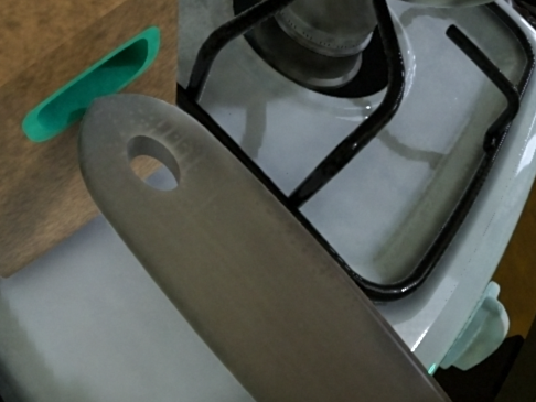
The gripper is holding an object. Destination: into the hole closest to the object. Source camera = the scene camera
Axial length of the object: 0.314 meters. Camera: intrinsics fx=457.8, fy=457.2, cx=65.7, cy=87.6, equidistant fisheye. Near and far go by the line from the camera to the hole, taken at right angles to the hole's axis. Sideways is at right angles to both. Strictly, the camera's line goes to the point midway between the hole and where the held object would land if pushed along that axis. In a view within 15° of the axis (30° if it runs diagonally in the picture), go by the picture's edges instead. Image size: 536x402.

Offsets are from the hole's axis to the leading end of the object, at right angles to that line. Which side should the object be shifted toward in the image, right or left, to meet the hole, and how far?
Right, 2.5 mm

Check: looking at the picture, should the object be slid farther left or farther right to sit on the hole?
Farther right

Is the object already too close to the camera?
No

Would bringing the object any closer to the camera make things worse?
No
